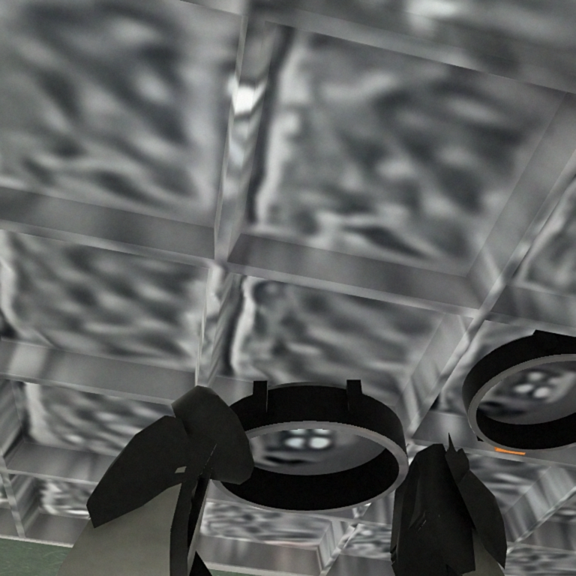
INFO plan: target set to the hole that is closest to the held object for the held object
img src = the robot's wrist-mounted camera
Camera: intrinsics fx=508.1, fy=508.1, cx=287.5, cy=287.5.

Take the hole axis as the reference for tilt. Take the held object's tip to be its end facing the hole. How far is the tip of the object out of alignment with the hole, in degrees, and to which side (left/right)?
2.1 degrees, left

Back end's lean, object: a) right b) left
a

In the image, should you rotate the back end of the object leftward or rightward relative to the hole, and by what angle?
Leftward, 2.1°

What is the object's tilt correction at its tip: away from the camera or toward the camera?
The tip needs 5.8° away from the camera.

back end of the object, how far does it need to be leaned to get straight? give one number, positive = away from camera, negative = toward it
-5.8°

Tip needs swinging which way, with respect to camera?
Away from the camera.

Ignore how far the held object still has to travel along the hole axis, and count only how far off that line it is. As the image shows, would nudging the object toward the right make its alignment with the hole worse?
No

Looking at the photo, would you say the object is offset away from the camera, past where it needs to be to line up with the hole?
No

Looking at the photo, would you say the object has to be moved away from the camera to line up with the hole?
Yes

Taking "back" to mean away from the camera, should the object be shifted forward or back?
back
